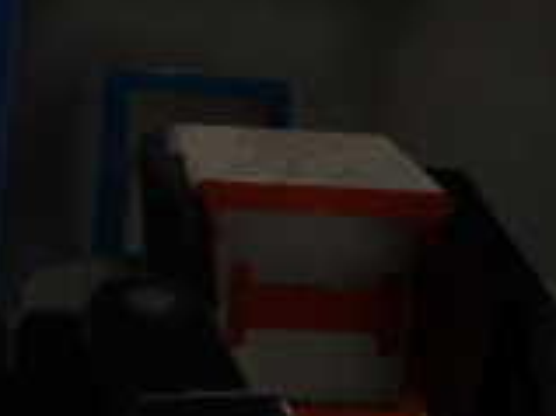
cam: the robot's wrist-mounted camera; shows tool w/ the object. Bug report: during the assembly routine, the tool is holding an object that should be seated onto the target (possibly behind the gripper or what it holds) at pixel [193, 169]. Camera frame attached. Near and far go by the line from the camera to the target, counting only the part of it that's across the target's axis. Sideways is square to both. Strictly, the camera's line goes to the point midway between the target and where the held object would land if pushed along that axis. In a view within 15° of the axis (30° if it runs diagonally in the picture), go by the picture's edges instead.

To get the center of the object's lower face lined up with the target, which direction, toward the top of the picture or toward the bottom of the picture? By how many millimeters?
4.9 mm up
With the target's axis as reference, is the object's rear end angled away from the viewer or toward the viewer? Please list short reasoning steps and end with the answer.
Leading end at (268, 236)
20 mm back along its center line: (294, 285)
If it were straight, that would be at (317, 258)
The difference has a component of 10.4 px toward the viewer
At about 7.91 px/mm, that's 10.4 / 7.91 = 1.3 mm
Its rear end leans asin(1.3 / 20) = 4° that way, so its leading end points away from the viewer
Answer: Toward
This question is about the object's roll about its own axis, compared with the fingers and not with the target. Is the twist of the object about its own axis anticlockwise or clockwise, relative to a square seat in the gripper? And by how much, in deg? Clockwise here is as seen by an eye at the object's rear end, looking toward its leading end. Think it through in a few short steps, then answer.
Across its leading end, its midline runs from (161, 230) to (375, 241)
Square in the fingers, that would run from (161, 230) to (375, 242)
So it's rolled about 0°
Answer: 0°
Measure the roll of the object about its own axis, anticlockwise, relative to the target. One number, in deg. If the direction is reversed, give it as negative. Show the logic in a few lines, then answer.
Across its leading end, its midline runs from (161, 230) to (375, 241)
Matched to the target, that would run from (161, 227) to (375, 244)
So it's rolled about 2° anticlockwise
Answer: 2
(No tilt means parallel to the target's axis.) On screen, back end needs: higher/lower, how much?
Higher, 12°
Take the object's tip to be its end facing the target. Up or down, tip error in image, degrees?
Up 12°
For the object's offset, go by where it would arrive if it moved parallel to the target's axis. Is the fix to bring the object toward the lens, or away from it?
Toward the lens, 6.3 mm.
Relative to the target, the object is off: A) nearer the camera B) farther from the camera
B
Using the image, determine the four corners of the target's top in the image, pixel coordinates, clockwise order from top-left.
(104, 65), (294, 80), (278, 270), (90, 260)
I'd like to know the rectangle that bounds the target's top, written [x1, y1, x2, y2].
[90, 65, 294, 270]
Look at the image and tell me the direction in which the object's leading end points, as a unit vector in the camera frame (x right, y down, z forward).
[-0.03, -0.22, 0.97]
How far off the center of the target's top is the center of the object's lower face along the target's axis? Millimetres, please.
Unclear from nearly end-on: roughly 15 to 37 mm. A look from the side would settle it.
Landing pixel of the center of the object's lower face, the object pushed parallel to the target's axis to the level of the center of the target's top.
(218, 213)
